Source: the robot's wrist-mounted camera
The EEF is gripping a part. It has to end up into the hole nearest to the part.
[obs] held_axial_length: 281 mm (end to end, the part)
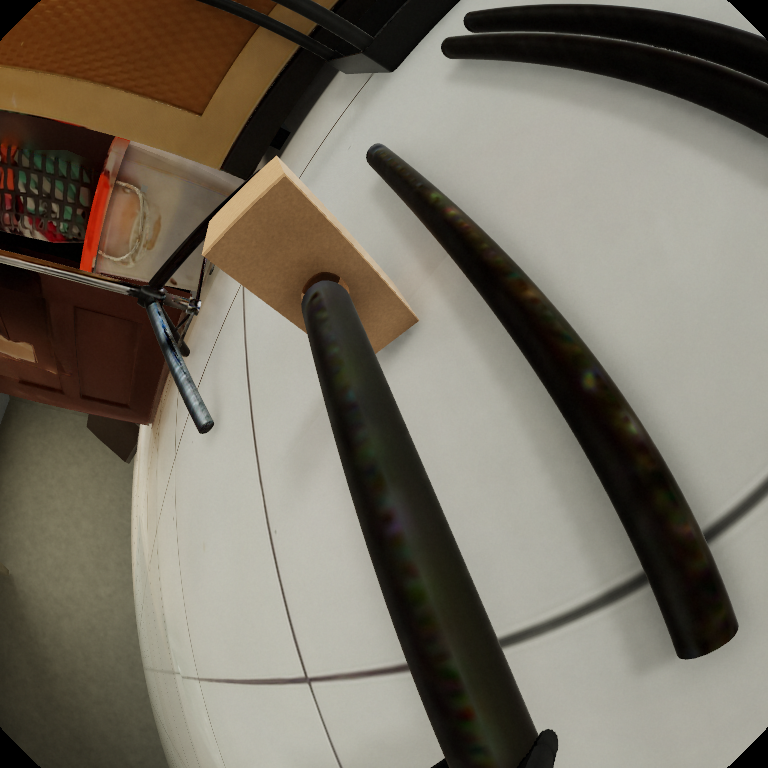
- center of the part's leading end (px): (325, 302)
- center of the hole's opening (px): (324, 294)
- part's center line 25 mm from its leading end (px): (340, 348)
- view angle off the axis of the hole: 34.2°
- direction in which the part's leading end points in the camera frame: [-0.30, -0.72, 0.63]
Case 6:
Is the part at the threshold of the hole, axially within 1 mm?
no
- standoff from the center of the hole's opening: 9.2 mm
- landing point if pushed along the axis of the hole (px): (320, 289)
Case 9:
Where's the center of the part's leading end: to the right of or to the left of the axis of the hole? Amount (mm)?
0.9 mm left
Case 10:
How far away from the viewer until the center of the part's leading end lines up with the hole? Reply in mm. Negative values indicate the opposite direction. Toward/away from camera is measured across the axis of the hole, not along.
2.8
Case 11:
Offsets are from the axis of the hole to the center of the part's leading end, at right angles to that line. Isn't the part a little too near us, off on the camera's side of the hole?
Yes
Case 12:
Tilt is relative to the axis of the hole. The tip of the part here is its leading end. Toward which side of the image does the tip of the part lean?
Right
